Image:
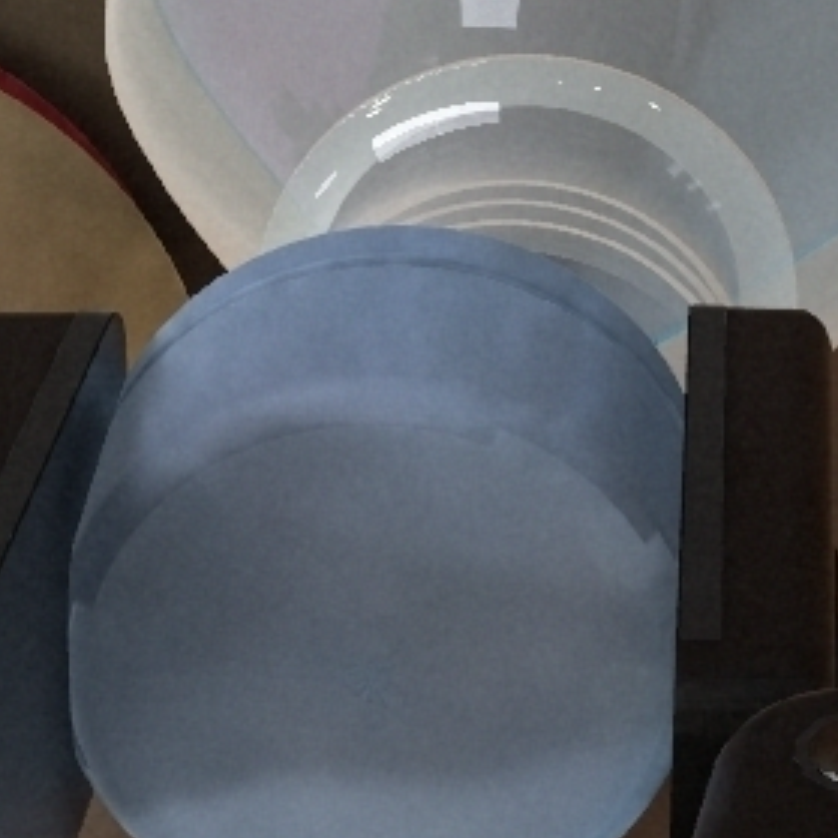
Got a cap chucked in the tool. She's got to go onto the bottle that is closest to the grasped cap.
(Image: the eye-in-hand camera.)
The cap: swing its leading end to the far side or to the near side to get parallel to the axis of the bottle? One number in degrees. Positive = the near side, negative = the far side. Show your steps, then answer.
If it were straight, the cap would be seen about 32° from end-on
It's seen about 33° from end-on
Its tail end leans 33 - 32 = 1° to the far side, so its leading end points to the near side
=> -1

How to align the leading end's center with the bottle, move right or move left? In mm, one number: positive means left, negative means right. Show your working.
Leading end at x=405, y=490, bottle at x=507, y=453
Gap along the axis ≈ 9.5 mm
Pushed straight on, it lands at x=423, y=395
Its miss has a component of 92.5 px left
Scale that way ≈ 18.46 px/mm
Offset = 92.5 / 18.46 = 5.0 mm
=> -5.0

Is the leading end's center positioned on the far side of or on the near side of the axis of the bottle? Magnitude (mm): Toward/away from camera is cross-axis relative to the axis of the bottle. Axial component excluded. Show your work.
Leading end at x=405, y=490, bottle at x=507, y=453
Gap along the axis ≈ 9.5 mm
Pushed straight on, it lands at x=423, y=395
Its miss has a component of 46.2 px to the near side
Scale that way ≈ 16.38 px/mm
Offset = 46.2 / 16.38 = 2.8 mm
=> 2.8 mm to the near side
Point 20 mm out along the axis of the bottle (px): x=478, y=673
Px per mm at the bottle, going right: 18.4
